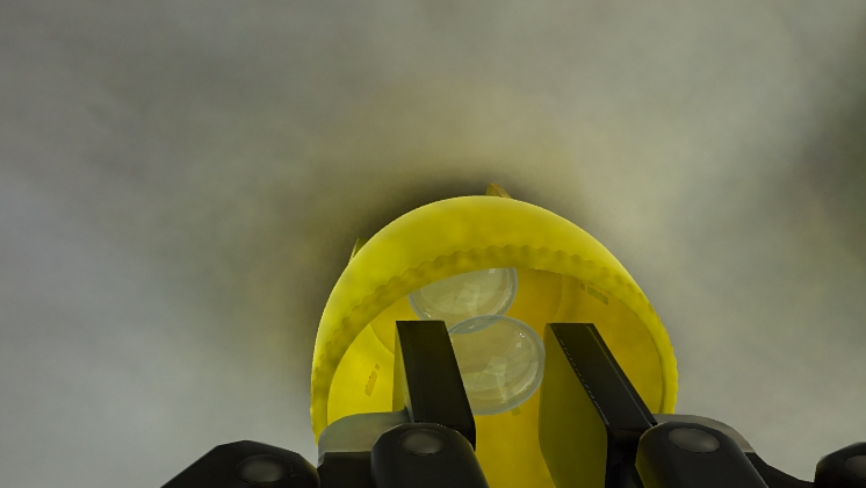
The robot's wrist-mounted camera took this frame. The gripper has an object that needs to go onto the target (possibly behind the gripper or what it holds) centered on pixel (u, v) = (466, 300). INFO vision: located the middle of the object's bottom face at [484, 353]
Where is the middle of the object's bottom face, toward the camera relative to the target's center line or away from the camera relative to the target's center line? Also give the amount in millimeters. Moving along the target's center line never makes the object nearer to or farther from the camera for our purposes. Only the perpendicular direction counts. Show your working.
Leading end at [484, 353], target at [466, 300]
Gap along the axis ≈ 18.7 mm
Pushed straight on, it lands at [466, 288]
Its miss has a component of 11.8 px toward the camera
Scale that way ≈ 4.72 px/mm
Offset = 11.8 / 4.72 = 2.5 mm
Answer: 2.5 mm toward

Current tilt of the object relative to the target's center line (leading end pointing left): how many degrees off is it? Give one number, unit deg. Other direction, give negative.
-4

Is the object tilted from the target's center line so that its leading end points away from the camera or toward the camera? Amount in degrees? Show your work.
Leading end at [484, 353]
10 mm back along its center line: [493, 401]
If it were straight, that would be at [495, 393]
The difference has a component of 7.8 px away from the camera
At about 5.14 px/mm, that's 7.8 / 5.14 = 1.5 mm
Its rear end leans asin(1.5 / 10) = 9° that way, so its leading end points toward the camera
Answer: 9 degrees toward

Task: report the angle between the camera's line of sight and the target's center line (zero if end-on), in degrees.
35

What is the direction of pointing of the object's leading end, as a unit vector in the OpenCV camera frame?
[-0.02, -0.62, 0.79]

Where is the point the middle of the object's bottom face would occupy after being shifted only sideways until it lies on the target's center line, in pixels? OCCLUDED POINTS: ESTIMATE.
[484, 366]
